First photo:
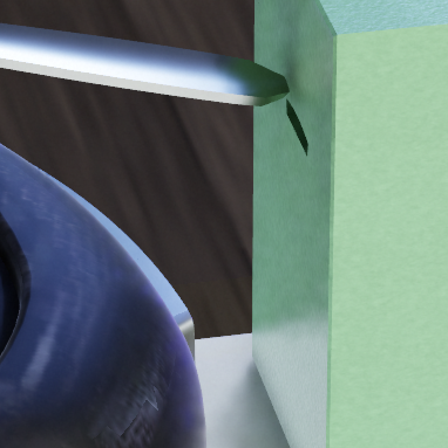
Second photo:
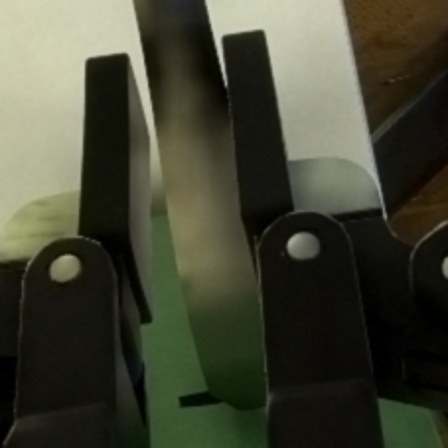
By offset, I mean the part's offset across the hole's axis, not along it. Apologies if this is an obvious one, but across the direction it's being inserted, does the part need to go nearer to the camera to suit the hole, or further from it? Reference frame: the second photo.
further
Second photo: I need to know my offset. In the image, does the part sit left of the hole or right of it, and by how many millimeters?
Right of it, 5.7 mm
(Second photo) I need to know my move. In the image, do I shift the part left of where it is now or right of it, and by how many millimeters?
Left of it, 5.7 mm
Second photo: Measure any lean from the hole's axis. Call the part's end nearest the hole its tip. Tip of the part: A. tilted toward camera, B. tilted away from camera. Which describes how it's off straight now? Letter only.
B
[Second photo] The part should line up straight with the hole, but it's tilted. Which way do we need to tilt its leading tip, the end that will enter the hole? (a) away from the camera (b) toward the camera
b
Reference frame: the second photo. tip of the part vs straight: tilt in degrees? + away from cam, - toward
+15°
